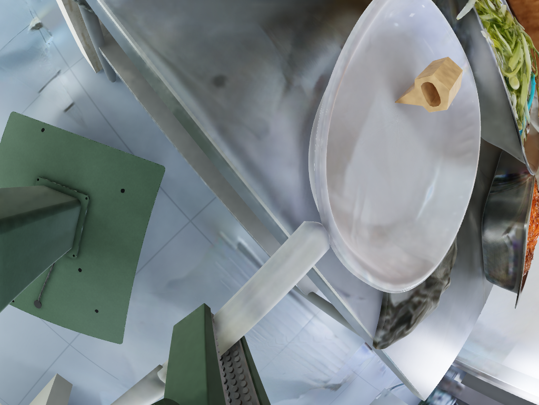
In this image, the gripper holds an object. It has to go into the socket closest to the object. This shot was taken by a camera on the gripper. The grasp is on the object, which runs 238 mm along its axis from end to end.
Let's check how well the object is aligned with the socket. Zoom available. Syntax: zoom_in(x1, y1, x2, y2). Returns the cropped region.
zoom_in(170, 40, 470, 340)
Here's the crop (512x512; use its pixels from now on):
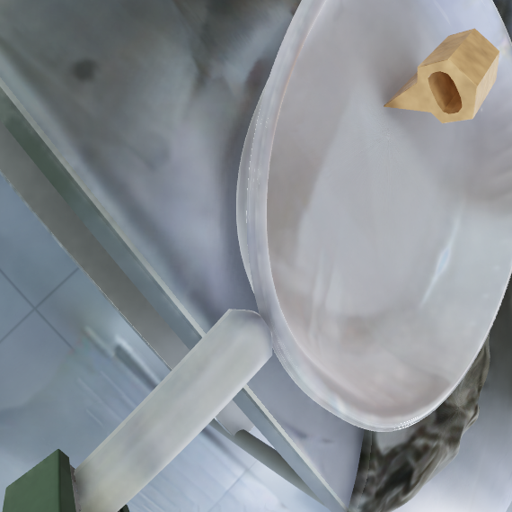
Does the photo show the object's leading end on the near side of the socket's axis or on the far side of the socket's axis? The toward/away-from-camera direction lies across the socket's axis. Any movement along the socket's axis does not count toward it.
Near side
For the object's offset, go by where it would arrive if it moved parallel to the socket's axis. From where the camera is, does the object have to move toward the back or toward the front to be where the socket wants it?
back
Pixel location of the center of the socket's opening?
(445, 92)
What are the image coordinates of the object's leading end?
(260, 322)
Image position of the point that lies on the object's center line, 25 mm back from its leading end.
(208, 377)
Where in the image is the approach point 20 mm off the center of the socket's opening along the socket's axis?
(433, 107)
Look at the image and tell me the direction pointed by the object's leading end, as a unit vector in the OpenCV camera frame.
[0.70, -0.66, 0.28]
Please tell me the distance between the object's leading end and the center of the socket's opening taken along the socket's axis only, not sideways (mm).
174
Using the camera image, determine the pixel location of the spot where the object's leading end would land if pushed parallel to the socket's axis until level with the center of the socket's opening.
(452, 94)
